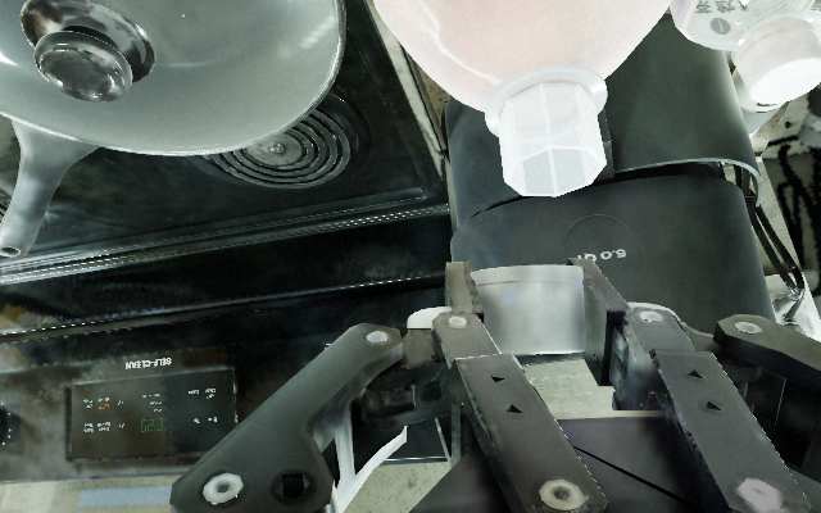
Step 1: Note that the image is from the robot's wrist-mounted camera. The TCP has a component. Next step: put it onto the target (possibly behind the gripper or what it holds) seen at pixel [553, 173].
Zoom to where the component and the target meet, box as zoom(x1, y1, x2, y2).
zoom(370, 60, 730, 420)
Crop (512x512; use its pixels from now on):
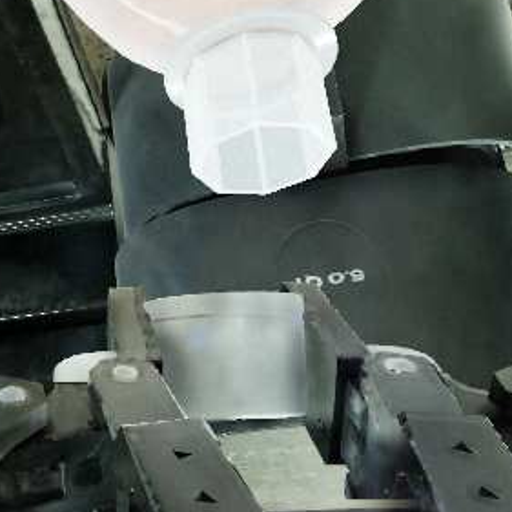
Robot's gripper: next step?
Tilt the component's back end 4° right and 14° to the near side, pivoting on its leading end. Move the component 12 mm right and 18 mm to the near side. Then guide it straight on.
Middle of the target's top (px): [261, 161]
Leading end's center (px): [220, 300]
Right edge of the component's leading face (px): [302, 294]
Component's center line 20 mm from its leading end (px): [227, 400]
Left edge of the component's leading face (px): [141, 305]
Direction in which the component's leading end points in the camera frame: [-0.03, -0.99, 0.16]
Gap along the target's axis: 20 mm
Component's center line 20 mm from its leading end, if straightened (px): [232, 396]
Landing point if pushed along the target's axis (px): [209, 214]
